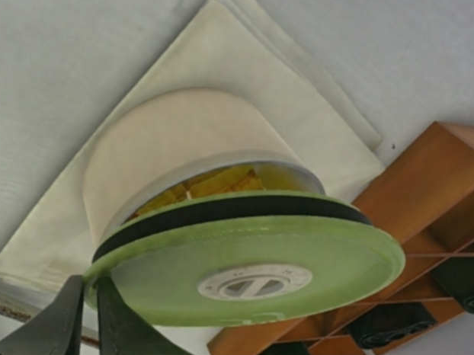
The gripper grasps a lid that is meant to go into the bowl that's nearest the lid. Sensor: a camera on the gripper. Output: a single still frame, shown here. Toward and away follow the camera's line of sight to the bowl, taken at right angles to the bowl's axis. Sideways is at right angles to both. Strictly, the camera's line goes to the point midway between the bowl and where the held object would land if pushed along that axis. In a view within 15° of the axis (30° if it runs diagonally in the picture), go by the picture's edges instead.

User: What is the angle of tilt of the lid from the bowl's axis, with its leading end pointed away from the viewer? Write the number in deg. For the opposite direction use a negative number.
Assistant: -6.8
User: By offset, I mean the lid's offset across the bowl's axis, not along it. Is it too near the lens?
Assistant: Yes
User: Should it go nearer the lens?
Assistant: No
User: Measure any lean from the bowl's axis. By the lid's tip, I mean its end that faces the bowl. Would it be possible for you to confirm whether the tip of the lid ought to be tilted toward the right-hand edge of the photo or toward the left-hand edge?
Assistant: It ought to be tilted toward the left-hand edge.
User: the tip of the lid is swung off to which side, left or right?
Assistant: right
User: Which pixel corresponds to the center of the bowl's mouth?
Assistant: x=209, y=251
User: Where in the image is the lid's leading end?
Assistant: x=218, y=259
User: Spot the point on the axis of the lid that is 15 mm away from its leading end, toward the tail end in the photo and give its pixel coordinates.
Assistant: x=223, y=293
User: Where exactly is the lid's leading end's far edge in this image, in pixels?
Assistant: x=237, y=293
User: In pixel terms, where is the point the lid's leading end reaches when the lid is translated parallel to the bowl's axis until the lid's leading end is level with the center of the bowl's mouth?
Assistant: x=200, y=225
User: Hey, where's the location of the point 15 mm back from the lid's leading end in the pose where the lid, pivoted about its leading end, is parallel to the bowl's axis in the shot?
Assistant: x=232, y=289
